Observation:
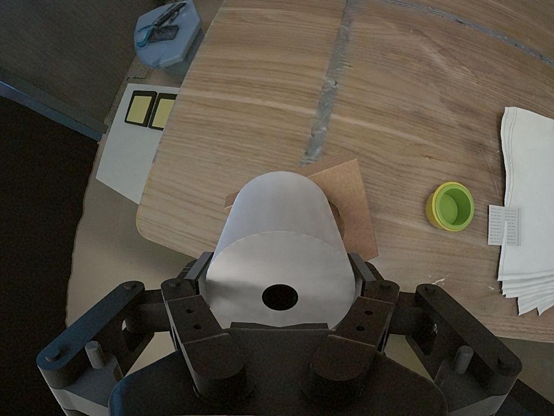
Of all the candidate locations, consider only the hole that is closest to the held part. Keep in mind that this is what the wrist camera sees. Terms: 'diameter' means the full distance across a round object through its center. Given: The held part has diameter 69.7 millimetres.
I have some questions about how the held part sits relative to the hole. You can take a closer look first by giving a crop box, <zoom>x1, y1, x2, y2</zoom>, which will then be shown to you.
<zoom>150, 70, 460, 380</zoom>
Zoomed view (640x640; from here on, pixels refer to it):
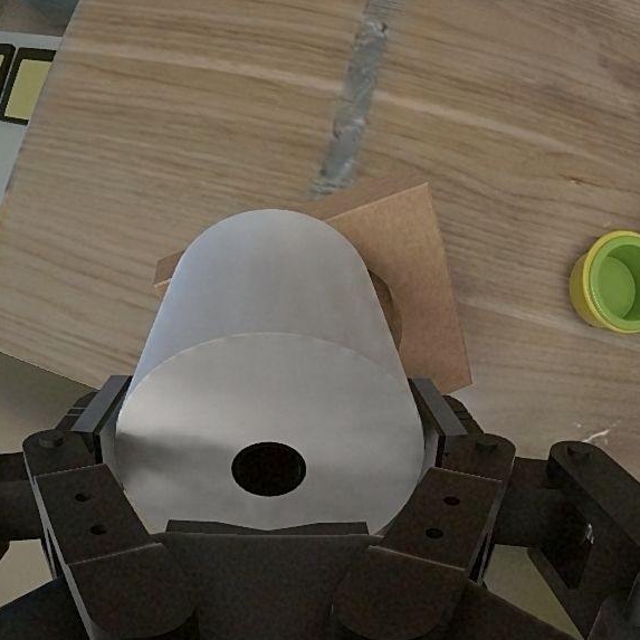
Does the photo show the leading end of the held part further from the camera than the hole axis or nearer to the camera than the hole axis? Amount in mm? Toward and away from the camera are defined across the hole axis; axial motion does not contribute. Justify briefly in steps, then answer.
Leading end at (271, 307), hole at (320, 339)
Gap along the axis ≈ 28.2 mm
Pushed straight in, it lands at (263, 274)
Its miss has a component of 79.3 px nearer to the camera
Scale that way ≈ 2.22 px/mm
Offset = 79.3 / 2.22 = 35.7 mm
=> nearer, 35.7 mm
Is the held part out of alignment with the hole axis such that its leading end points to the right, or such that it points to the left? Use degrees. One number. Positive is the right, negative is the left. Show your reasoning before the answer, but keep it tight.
Leading end at (271, 307)
50 mm back along its center line: (270, 391)
If it were straight, that would be at (292, 391)
The difference has a component of 21.1 px to the left
At about 3.78 px/mm, that's 21.1 / 3.78 = 5.6 mm
Its back end leans asin(5.6 / 50) = 6° that way, so its leading end points to the right
=> +6
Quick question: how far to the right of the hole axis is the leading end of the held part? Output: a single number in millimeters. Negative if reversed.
-13.9
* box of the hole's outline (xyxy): [235, 259, 402, 407]
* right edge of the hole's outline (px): (401, 312)
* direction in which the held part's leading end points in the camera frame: [0.02, -0.41, 0.91]
